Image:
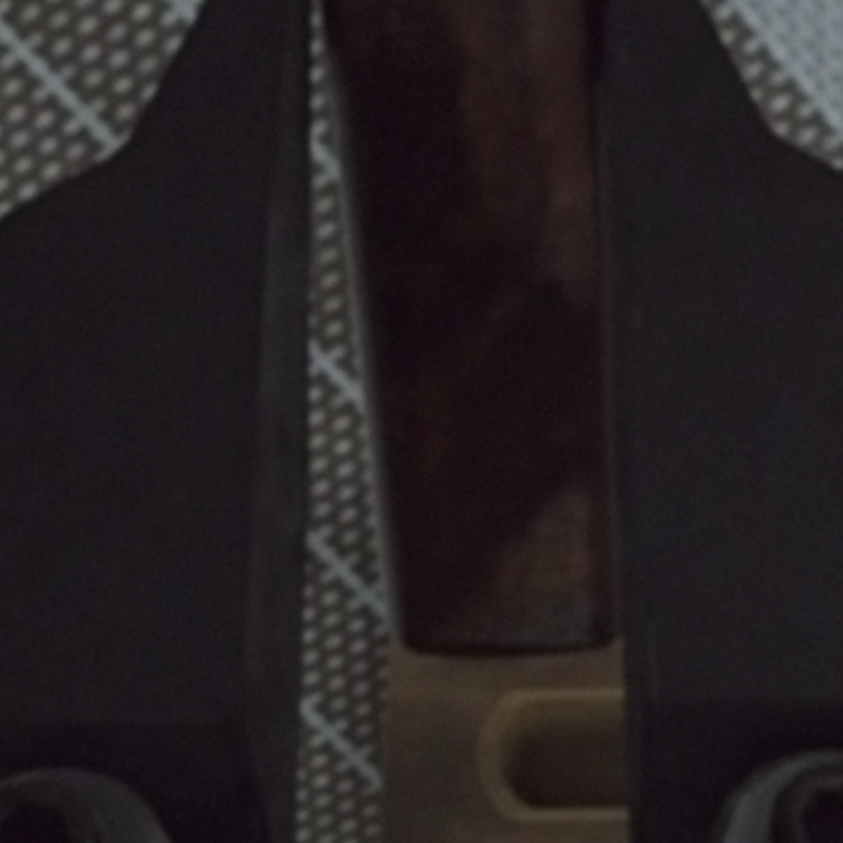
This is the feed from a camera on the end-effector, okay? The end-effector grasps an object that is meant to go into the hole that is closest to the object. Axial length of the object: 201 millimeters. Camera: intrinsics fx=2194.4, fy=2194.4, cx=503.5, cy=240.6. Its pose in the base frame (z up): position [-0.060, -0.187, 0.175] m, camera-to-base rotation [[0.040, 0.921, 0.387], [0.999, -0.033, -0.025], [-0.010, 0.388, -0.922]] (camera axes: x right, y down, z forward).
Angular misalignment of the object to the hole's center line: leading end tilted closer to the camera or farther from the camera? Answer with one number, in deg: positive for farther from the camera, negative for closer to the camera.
0
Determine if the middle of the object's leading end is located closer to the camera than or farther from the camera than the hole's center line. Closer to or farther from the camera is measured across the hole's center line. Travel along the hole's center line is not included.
Farther
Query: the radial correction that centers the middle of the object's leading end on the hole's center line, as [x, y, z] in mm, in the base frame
[0.3, 8.1, 1.1]
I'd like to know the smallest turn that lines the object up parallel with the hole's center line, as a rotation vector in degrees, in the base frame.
[0, 0, 0]
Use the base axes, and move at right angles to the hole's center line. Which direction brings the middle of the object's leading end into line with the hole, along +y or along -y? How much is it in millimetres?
+y, 8.1 mm
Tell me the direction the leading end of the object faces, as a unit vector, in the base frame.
[0.97, 0.01, -0.25]
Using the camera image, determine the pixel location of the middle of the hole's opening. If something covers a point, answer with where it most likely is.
[624, 751]
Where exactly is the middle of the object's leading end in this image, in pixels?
[510, 621]
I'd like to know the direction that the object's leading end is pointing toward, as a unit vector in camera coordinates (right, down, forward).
[0.05, 0.80, 0.60]
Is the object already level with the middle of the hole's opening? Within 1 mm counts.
No
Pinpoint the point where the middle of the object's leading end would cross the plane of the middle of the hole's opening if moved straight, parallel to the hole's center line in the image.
[517, 742]
